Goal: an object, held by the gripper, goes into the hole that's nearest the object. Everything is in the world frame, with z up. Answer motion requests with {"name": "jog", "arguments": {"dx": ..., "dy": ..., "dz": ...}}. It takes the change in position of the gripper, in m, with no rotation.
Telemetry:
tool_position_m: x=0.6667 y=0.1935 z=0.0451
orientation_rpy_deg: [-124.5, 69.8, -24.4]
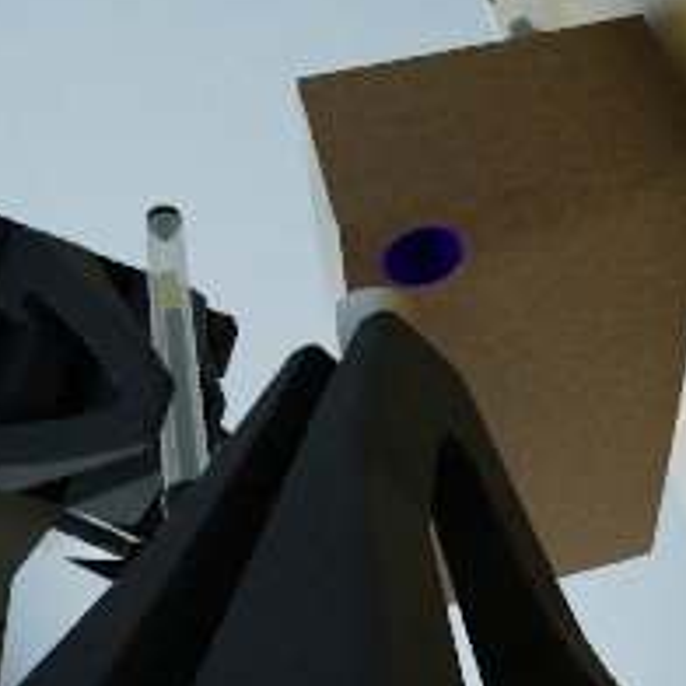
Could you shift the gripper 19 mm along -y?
{"name": "jog", "arguments": {"dx": 0.0000, "dy": -0.0190, "dz": 0.0000}}
